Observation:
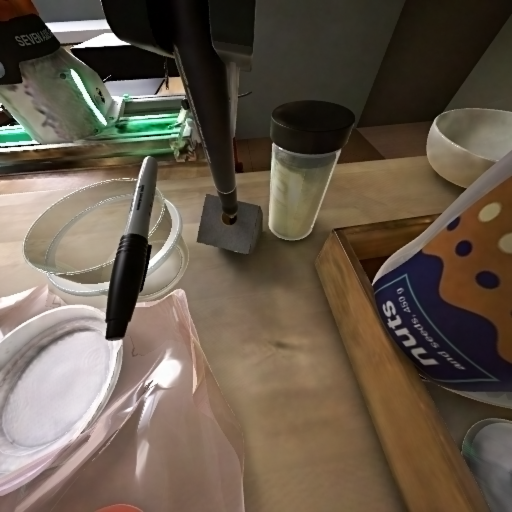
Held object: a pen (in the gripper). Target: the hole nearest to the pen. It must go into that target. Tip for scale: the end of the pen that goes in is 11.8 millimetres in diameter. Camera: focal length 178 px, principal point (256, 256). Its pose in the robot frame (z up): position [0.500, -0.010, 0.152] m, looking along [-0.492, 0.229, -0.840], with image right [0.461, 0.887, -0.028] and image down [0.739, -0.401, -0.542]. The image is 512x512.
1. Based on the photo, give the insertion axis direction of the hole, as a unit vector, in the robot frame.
[-0.51, 0.34, -0.79]

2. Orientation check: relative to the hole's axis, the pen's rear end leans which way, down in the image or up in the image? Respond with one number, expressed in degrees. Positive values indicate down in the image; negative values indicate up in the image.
-11

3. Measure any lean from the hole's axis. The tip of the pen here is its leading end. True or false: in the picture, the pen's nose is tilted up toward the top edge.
False

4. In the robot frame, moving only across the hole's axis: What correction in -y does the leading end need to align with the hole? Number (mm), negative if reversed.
2.3

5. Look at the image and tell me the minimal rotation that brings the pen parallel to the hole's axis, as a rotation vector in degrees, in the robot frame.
[12, 6, -5]

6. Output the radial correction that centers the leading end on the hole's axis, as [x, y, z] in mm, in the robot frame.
[-0.7, -2.3, -0.5]
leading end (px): (231, 216)
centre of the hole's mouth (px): (229, 217)
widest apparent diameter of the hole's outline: 16 px
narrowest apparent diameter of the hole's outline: 15 px
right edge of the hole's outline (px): (236, 217)
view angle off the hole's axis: 15°
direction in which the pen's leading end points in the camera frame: [-0.07, 0.11, 0.99]
